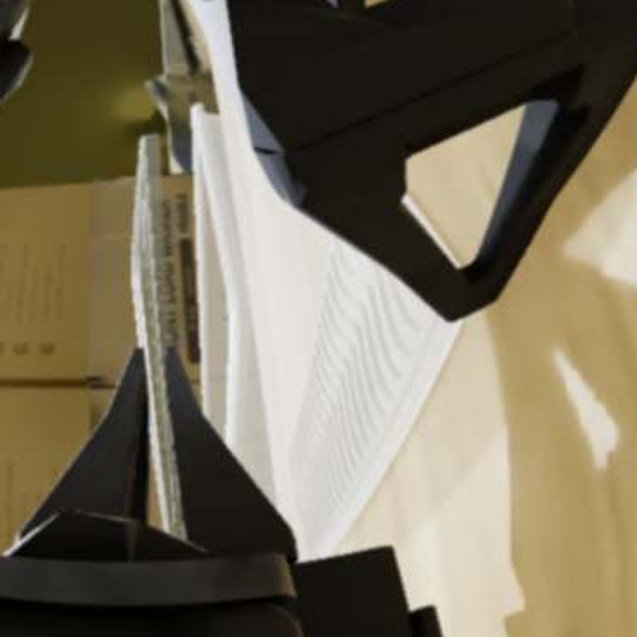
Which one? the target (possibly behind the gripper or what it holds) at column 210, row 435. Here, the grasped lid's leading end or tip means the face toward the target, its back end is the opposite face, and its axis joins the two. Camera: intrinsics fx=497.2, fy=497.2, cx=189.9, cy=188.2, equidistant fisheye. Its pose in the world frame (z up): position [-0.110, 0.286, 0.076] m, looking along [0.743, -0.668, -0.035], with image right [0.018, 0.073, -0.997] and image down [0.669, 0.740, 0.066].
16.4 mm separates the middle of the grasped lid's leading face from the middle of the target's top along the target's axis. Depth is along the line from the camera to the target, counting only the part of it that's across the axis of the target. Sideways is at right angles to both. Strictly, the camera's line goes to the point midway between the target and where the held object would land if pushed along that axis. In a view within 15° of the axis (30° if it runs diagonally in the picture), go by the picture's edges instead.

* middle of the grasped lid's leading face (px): (176, 428)
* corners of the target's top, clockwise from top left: (191, 96), (231, 310), (219, 603), (205, 465)
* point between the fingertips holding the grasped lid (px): (155, 357)
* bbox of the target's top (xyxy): [191, 96, 231, 603]
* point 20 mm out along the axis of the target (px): (168, 438)
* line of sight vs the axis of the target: 88 degrees
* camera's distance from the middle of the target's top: 24.1 cm
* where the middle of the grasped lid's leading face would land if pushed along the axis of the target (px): (207, 426)

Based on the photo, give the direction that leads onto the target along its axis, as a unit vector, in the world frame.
[0.00, 0.00, -1.00]

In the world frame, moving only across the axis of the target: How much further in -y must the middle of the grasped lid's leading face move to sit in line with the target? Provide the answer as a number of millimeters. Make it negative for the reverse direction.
-12.2

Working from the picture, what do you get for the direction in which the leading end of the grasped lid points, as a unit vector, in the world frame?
[0.02, 0.00, -1.00]

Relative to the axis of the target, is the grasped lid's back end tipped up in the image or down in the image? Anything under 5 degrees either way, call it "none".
none

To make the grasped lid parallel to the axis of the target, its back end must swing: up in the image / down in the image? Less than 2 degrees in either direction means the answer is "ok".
ok

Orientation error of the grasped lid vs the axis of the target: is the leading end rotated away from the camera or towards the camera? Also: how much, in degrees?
away, 1 degree

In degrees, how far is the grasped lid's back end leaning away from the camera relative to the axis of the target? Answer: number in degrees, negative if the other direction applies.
-1

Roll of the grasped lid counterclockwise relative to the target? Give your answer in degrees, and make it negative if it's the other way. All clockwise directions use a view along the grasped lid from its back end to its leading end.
7

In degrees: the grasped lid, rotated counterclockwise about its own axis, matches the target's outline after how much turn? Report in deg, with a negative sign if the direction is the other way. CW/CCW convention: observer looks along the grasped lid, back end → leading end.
-7

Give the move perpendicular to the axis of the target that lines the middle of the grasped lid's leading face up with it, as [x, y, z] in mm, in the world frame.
[-29.1, 12.2, 0.0]
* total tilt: 1 degree
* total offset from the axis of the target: 31.6 mm
